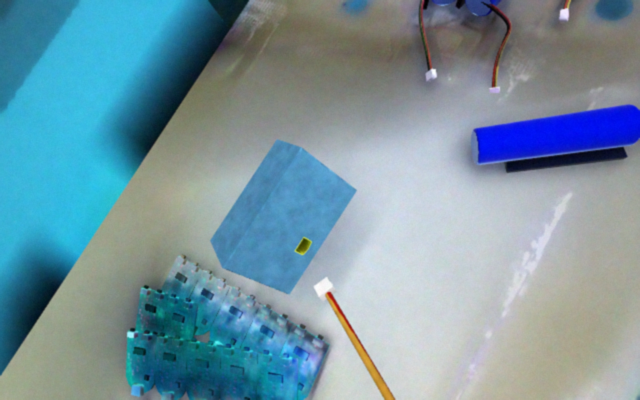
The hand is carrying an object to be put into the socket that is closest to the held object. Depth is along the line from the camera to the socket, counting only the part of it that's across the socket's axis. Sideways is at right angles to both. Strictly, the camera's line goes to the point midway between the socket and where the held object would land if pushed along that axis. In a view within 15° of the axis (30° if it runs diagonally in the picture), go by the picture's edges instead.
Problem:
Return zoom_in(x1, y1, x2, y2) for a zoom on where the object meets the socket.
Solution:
zoom_in(240, 200, 400, 360)
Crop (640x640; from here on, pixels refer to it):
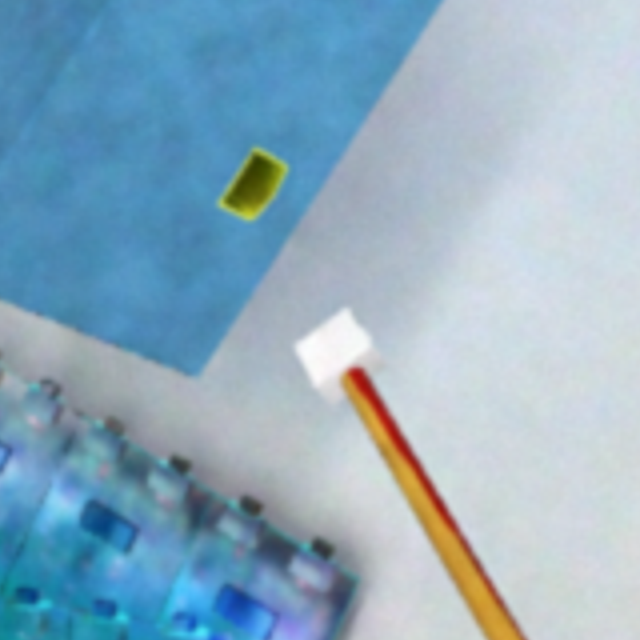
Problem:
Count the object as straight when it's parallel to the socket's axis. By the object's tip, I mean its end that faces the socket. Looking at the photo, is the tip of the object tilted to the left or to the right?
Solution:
To the right.
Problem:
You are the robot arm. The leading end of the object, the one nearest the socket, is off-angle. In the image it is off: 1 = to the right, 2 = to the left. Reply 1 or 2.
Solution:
1
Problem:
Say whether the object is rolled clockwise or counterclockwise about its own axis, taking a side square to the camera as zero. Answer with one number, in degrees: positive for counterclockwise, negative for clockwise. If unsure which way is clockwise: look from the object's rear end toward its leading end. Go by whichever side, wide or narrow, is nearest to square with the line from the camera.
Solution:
7
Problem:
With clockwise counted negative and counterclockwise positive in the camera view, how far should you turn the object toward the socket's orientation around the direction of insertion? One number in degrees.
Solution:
+19°
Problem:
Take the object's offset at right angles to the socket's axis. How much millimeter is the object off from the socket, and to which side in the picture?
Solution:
5.1 mm to the left
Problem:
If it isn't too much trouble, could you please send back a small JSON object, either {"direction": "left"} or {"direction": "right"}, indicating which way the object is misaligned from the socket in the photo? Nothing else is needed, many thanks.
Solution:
{"direction": "left"}
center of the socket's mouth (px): (255, 185)
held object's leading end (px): (329, 336)
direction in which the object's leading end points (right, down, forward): [-0.35, -0.39, 0.85]
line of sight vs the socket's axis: 36°
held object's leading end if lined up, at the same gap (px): (392, 316)
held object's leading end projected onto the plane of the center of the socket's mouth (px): (200, 199)
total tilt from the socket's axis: 9°
